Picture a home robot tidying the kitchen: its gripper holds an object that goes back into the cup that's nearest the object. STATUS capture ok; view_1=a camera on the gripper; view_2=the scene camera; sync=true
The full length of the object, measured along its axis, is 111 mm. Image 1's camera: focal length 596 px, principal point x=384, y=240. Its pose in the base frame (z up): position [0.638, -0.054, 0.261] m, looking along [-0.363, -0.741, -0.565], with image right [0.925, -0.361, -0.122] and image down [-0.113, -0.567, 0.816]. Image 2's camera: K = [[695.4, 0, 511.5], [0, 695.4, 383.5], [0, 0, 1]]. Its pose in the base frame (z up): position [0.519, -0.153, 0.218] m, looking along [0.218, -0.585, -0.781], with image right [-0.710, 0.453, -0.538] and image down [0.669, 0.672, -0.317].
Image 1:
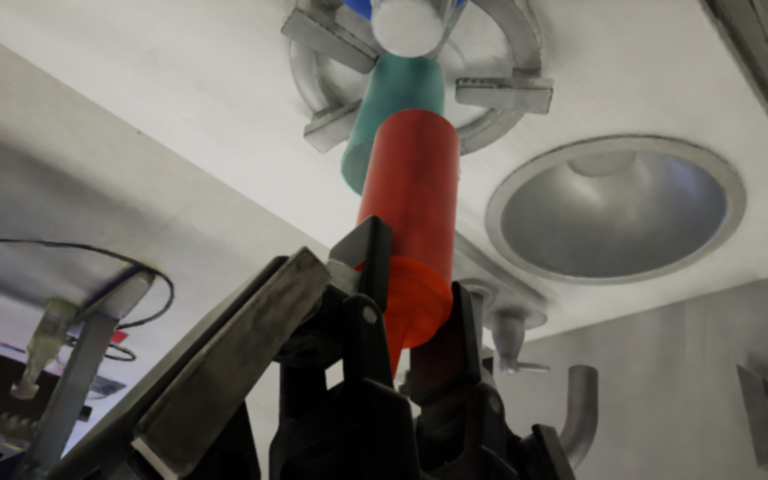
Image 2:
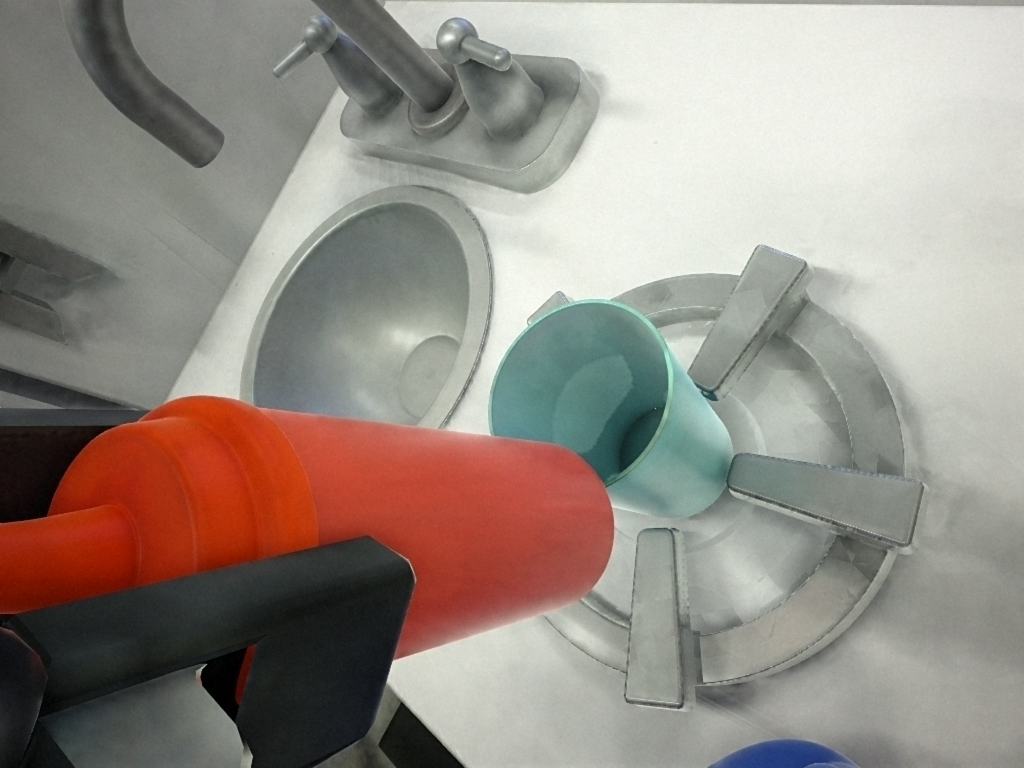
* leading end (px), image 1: x=417, y=144
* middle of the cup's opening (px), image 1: x=393, y=174
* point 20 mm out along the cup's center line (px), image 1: x=388, y=208
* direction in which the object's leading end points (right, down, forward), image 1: [0.12, -0.68, 0.72]
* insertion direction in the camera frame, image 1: [0.12, -0.82, 0.56]
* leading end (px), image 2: x=539, y=524
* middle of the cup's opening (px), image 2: x=573, y=393
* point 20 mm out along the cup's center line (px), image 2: x=529, y=365
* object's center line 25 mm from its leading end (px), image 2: x=476, y=529
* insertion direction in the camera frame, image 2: [0.54, 0.32, 0.78]
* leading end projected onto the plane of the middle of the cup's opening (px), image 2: x=560, y=531
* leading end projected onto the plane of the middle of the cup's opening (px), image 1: x=419, y=128
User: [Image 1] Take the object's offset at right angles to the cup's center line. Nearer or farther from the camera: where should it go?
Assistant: farther
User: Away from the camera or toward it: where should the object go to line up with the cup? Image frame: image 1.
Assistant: Away from it
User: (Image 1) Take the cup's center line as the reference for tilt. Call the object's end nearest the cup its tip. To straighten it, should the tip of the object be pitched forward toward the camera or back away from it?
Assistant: The tip should be pitched forward toward the camera.
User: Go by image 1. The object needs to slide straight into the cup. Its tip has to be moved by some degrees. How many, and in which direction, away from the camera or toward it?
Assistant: 12 degrees, toward the camera.
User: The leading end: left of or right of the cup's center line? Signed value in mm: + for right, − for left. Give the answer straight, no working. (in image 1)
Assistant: 8.5
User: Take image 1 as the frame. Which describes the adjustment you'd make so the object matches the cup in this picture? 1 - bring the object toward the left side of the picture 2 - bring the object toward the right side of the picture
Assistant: 1
